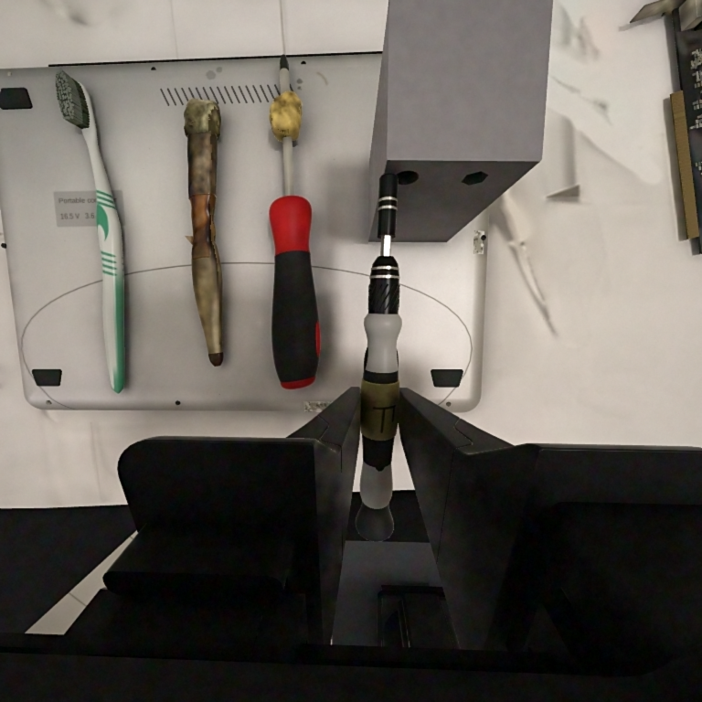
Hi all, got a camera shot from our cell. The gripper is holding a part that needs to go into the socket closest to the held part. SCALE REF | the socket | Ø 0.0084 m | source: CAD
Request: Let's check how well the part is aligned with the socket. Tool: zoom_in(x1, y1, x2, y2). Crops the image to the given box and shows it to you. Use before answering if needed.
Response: zoom_in(290, 120, 450, 280)
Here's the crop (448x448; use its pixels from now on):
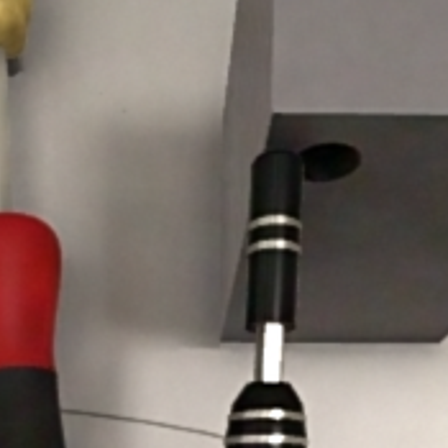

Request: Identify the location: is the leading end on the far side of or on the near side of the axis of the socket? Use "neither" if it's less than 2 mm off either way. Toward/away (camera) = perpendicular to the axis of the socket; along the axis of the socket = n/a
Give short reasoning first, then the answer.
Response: Leading end at (277, 161), socket at (325, 163)
Gap along the axis ≈ 1.6 mm
Pushed straight in, it lands at (277, 148)
Its miss has a component of 19.4 px to the near side
Scale that way ≈ 4.53 px/mm
Offset = 19.4 / 4.53 = 4.3 mm
Answer: near side

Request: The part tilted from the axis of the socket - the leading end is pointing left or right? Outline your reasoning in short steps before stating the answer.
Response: Leading end at (277, 161)
20 mm back along its center line: (270, 332)
If it were straight, that would be at (274, 328)
The difference has a component of 4.5 px left
At about 7.89 px/mm, that's 4.5 / 7.89 = 0.6 mm
Its tail end leans asin(0.6 / 20) = 2° that way, so its leading end points right
Answer: right

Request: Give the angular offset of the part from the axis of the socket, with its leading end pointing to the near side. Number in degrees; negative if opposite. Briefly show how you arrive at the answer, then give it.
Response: If it were straight, the part would be seen about 62° from end-on
It's seen about 66° from end-on
Its tail end leans 66 - 62 = 4° to the far side, so its leading end points to the near side
Answer: +4

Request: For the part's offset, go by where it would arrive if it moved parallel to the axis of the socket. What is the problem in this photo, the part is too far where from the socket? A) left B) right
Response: A

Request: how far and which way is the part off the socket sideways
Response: 6.0 mm left

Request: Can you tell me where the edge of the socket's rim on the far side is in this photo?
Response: (324, 180)

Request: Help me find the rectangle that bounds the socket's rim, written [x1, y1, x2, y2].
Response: [292, 143, 359, 180]

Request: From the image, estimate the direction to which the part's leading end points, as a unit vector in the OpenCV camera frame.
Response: [0.02, -0.98, -0.17]
